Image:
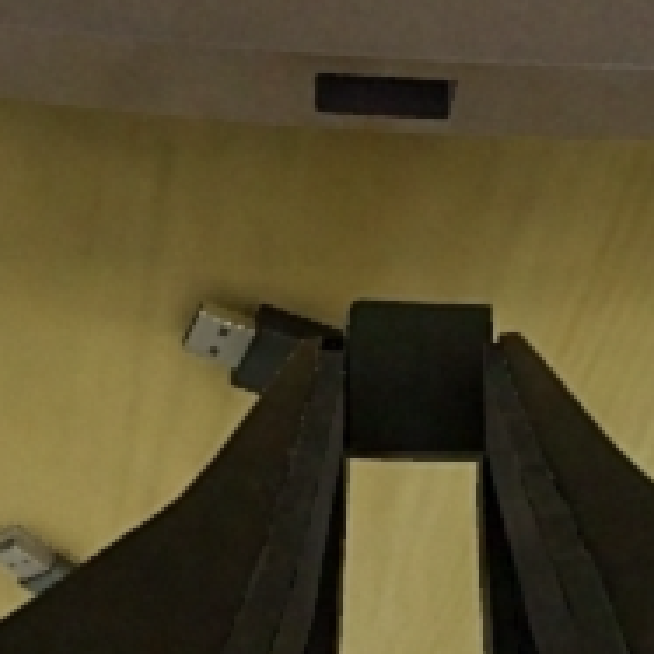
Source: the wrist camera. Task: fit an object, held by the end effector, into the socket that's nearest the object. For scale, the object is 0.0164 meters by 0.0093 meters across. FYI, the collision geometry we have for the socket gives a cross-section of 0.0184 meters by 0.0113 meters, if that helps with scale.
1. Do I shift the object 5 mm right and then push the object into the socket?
No. That move goes the wrong way. Tilt the object's back end 5° away from the camera, pivoting on its leading end. Turn it 5° counterclockwise, as seen from its back end. Move the object 5 mm left. Then push it straight in.

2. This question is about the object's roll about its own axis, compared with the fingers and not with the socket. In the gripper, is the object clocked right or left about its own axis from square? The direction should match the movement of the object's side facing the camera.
right

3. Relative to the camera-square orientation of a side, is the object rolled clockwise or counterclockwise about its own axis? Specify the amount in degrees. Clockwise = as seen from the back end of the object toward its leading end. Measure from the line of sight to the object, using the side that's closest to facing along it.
10° clockwise
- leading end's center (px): (415, 312)
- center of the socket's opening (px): (384, 97)
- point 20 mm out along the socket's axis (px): (378, 241)
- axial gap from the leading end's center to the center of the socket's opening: 29 mm
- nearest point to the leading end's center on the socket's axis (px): (375, 310)
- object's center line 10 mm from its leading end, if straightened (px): (413, 394)
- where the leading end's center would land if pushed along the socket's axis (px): (418, 98)
